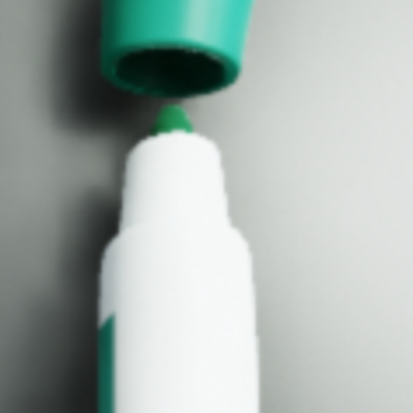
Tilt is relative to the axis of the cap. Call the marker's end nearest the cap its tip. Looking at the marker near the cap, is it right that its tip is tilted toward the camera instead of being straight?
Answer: No

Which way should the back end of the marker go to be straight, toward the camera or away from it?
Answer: Away from the camera, by 17°.

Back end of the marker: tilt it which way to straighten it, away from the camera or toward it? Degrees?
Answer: Away from the camera, 17°

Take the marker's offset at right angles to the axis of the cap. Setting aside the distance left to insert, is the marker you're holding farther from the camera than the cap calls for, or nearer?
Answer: Farther

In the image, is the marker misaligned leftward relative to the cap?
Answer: No

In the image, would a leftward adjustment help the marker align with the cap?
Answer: Yes

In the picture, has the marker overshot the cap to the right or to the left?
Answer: It has overshot to the right.

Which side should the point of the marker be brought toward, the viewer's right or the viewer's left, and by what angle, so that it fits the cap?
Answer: The viewer's right, 7°
